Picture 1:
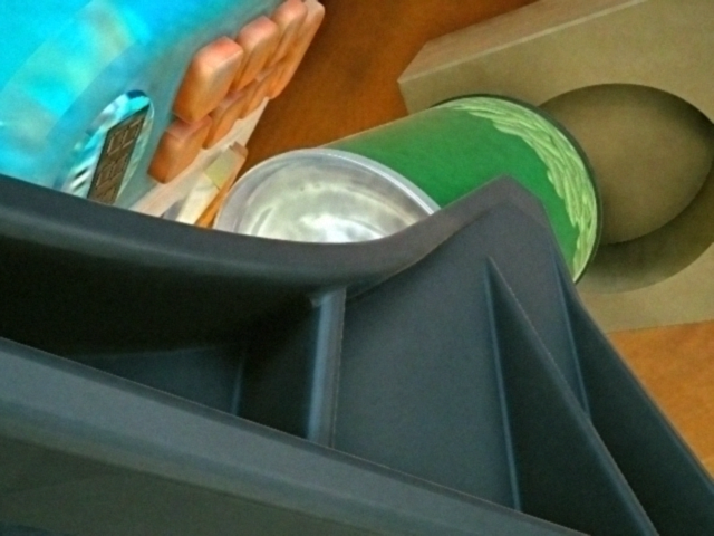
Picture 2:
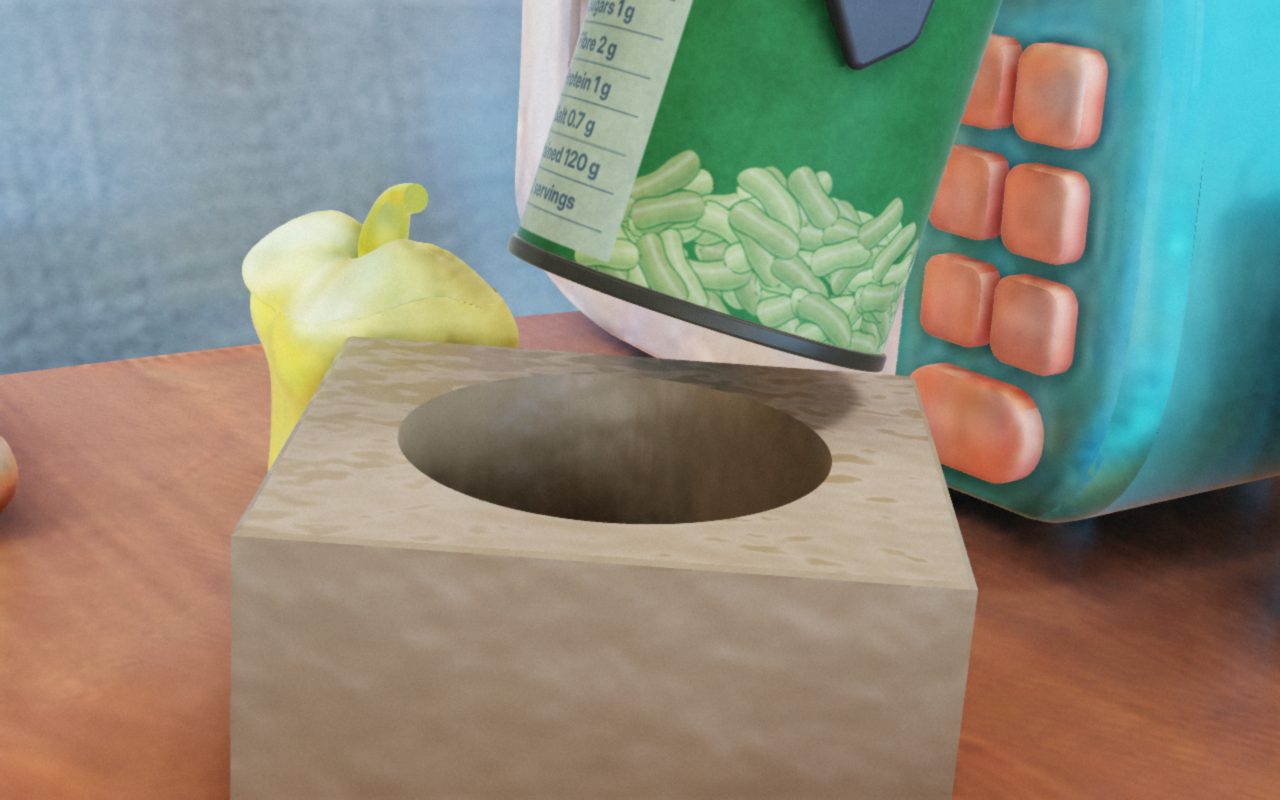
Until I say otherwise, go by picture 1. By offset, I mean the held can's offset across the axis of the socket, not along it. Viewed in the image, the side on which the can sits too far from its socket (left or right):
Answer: Left
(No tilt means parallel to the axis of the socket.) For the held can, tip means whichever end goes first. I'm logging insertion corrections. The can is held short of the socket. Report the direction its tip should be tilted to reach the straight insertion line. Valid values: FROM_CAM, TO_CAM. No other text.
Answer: TO_CAM
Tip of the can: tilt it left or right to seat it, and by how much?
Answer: Left by 15°
